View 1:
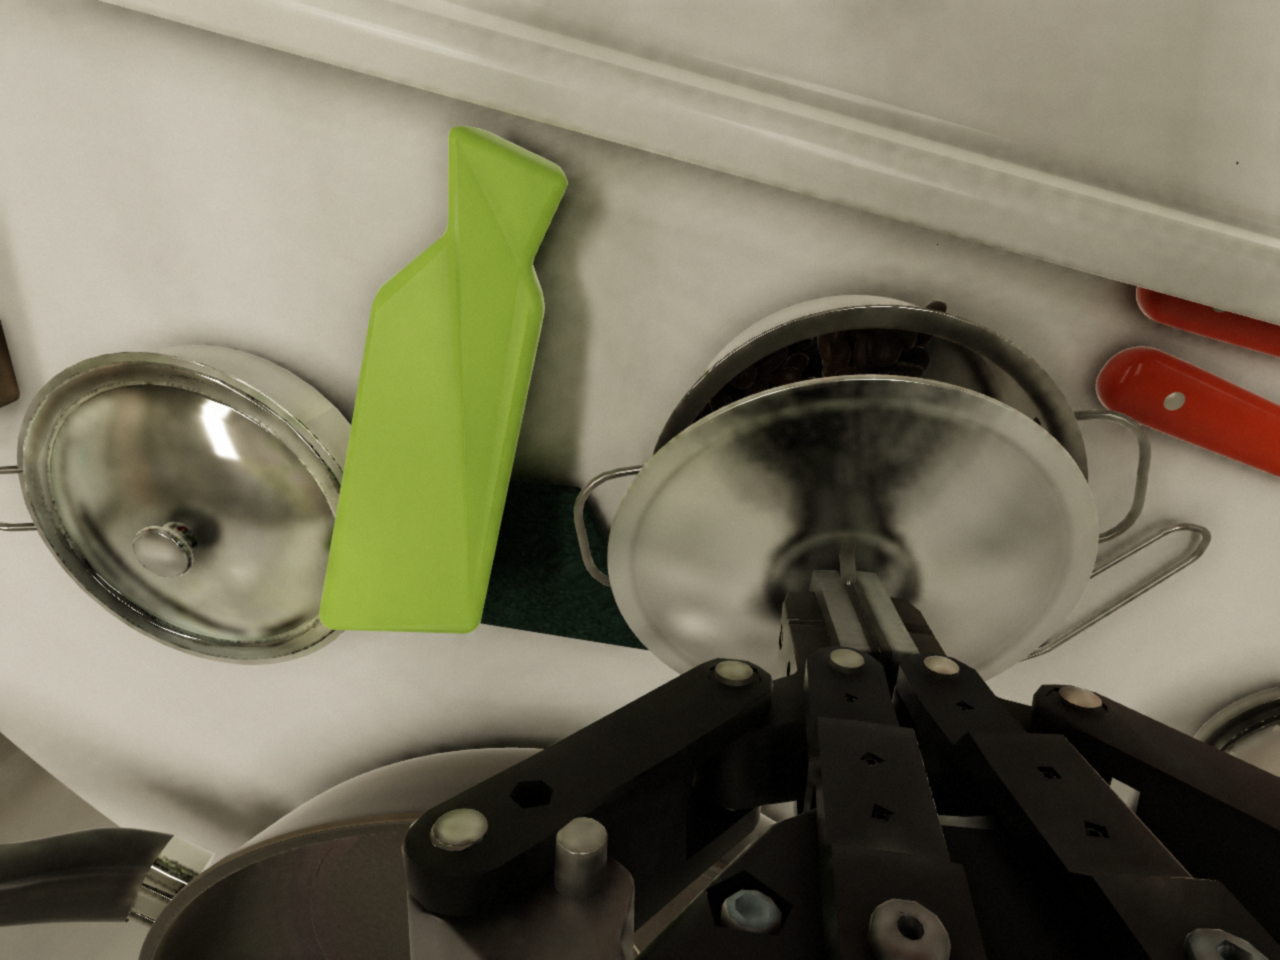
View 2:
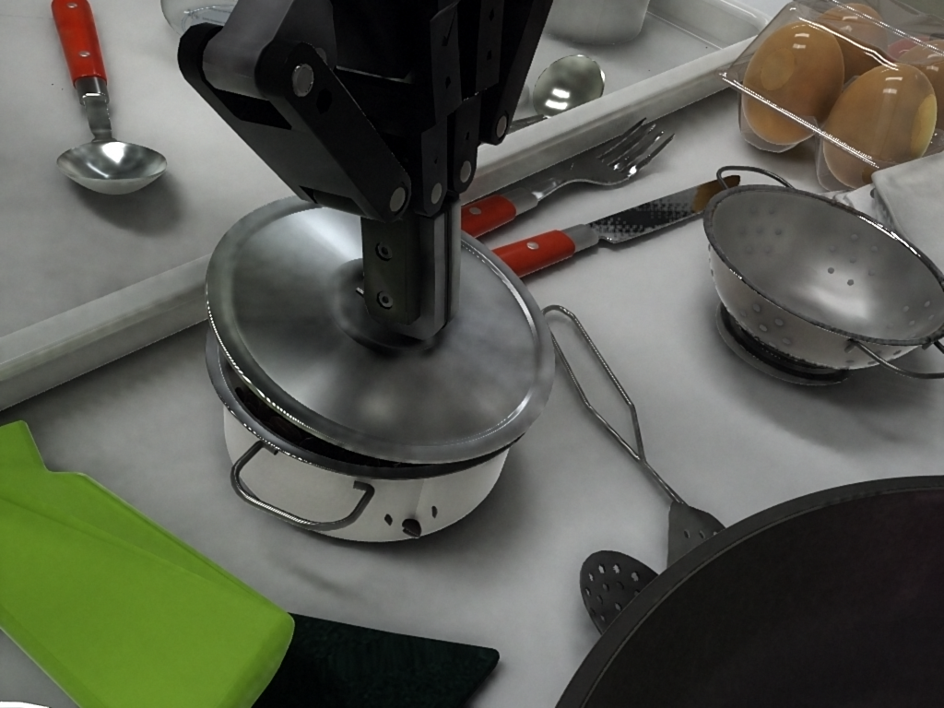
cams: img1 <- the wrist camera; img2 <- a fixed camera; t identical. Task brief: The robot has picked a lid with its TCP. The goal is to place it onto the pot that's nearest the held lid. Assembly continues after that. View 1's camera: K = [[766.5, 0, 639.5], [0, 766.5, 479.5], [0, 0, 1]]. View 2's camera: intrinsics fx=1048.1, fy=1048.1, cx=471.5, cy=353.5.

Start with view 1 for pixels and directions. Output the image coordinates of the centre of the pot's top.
x=857, y=516
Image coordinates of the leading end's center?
x=839, y=572
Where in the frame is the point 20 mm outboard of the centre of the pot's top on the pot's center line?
x=870, y=564
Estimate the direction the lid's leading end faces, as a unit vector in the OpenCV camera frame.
[0.09, -0.63, 0.77]
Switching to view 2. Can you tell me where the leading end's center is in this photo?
x=387, y=317
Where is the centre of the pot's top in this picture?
x=380, y=350
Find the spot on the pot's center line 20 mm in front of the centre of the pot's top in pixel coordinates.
x=388, y=297
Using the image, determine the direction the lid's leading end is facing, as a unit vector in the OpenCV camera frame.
[-0.35, 0.65, 0.67]
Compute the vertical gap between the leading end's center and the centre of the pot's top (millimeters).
18.3
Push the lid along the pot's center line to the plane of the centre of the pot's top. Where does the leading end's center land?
x=379, y=366
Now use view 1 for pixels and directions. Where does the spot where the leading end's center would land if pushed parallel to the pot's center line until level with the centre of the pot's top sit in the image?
x=829, y=528
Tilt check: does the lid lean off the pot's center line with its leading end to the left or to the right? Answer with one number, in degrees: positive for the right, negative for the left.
+3
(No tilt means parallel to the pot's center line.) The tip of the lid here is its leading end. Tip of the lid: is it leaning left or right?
Right.
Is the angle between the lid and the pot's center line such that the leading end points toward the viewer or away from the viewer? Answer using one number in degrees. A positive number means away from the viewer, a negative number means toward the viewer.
-11
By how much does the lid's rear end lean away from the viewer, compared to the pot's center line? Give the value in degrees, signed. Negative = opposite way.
+11
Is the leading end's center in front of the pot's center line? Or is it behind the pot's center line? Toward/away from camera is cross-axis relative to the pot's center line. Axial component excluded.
Behind
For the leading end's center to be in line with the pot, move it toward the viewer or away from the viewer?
Toward
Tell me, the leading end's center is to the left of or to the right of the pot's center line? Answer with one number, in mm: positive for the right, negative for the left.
-6.7
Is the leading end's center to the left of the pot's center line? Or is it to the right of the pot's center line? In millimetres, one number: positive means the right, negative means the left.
-6.7
